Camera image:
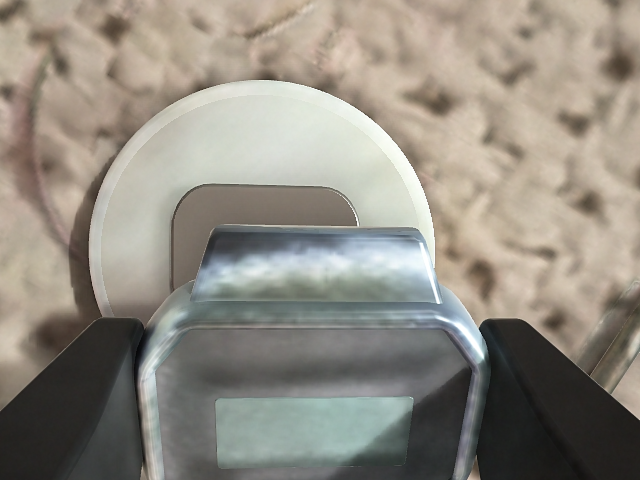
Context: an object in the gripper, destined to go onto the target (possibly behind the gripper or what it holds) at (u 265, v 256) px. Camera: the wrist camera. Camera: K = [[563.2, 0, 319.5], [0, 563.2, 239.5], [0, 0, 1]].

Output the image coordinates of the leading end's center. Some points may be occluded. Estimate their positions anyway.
(310, 383)

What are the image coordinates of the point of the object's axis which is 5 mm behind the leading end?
(313, 413)

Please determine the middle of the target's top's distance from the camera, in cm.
9.0 cm

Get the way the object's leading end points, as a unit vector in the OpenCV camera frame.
[-0.06, -0.40, 0.91]

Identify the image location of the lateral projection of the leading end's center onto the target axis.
(247, 297)

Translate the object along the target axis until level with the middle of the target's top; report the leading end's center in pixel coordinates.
(308, 316)

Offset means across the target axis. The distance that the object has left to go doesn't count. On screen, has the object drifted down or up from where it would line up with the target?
Down

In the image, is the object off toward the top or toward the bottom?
Bottom

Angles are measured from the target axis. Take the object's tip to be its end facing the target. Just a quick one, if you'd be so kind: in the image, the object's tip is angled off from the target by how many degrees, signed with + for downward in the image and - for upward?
-17°

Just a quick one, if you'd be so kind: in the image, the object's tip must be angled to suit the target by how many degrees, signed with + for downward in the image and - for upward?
+17°

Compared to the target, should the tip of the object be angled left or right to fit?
Right.

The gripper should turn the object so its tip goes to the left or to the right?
So the tip goes to the right.
